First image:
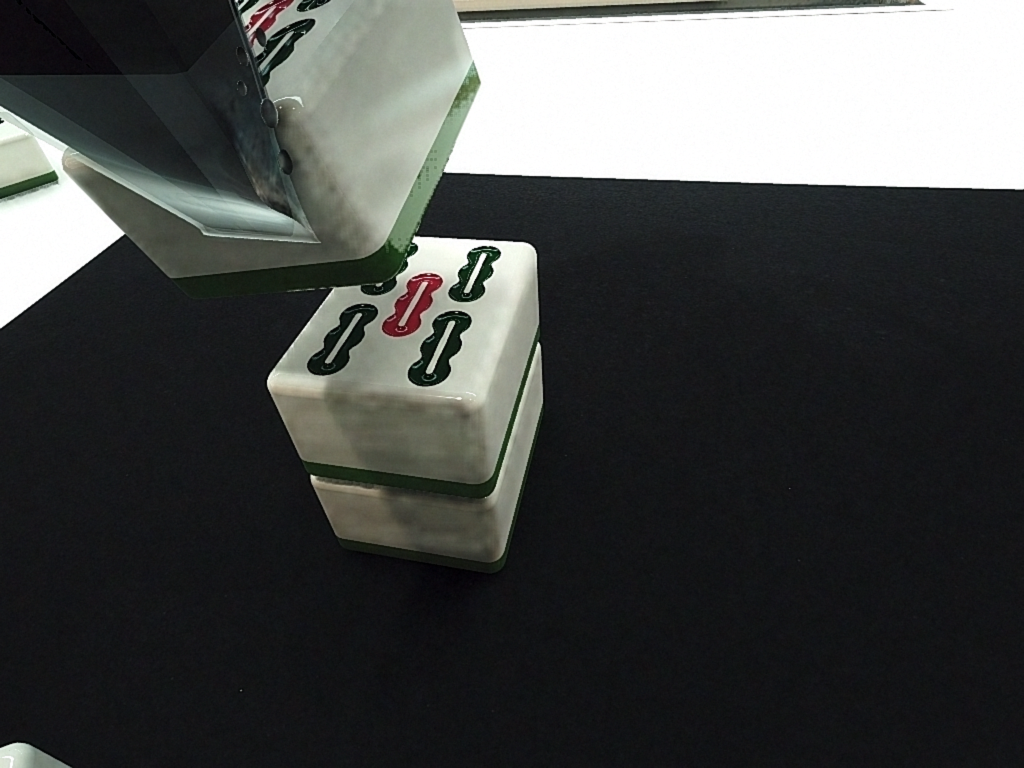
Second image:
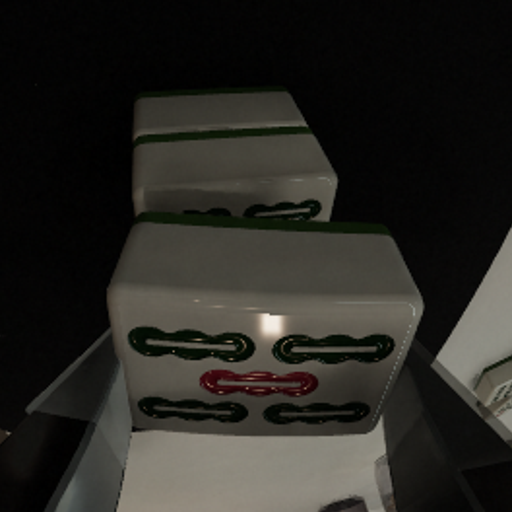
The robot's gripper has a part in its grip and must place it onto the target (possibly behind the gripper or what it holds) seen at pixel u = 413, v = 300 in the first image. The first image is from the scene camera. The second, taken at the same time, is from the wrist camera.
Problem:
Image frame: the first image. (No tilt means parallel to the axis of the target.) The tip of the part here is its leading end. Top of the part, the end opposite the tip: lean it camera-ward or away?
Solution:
Away
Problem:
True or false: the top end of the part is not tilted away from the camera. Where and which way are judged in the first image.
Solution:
True
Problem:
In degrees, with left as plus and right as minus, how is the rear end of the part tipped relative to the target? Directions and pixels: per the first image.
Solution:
+16°
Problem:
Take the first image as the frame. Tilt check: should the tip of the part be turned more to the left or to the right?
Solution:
left
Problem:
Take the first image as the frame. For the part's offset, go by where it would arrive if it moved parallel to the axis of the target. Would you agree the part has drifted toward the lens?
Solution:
No
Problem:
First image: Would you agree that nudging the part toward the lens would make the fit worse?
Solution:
No
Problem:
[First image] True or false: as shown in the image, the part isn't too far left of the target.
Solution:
False
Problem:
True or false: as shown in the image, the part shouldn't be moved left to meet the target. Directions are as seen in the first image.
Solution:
True
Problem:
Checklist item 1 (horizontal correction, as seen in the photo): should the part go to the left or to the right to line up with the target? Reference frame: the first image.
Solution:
Right
